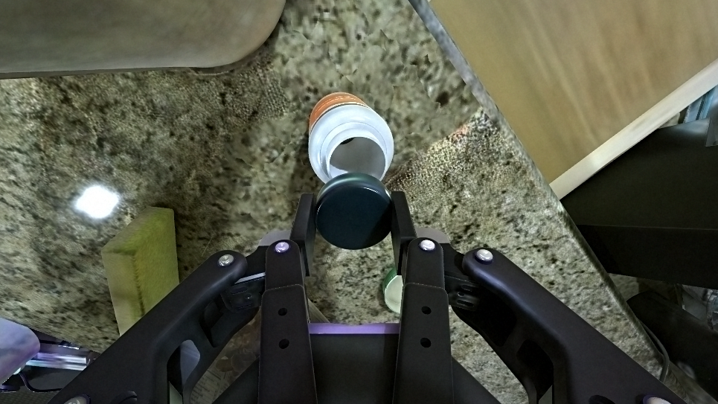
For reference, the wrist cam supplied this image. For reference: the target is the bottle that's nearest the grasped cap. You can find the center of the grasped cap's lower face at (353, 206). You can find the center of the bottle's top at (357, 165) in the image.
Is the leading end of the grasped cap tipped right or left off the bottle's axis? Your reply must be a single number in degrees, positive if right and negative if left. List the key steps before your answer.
Leading end at (353, 206)
10 mm back along its center line: (354, 216)
If it were straight, that would be at (356, 215)
The difference has a component of 2.3 px left
At about 1.99 px/mm, that's 2.3 / 1.99 = 1.2 mm
Its back end leans asin(1.2 / 10) = 7° that way, so its leading end points right
=> 7
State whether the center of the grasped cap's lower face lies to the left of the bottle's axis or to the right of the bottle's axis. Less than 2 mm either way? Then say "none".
left
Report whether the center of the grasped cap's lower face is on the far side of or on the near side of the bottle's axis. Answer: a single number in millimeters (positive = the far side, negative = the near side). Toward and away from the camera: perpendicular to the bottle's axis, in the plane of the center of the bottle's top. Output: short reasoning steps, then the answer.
Leading end at (353, 206), bottle at (357, 165)
Gap along the axis ≈ 5.1 mm
Pushed straight on, it lands at (352, 201)
Its miss has a component of 32.8 px to the far side
Scale that way ≈ 1.72 px/mm
Offset = 32.8 / 1.72 = 19.1 mm
=> 19.1
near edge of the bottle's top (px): (347, 135)
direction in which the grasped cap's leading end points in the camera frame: [-0.01, -0.56, 0.83]
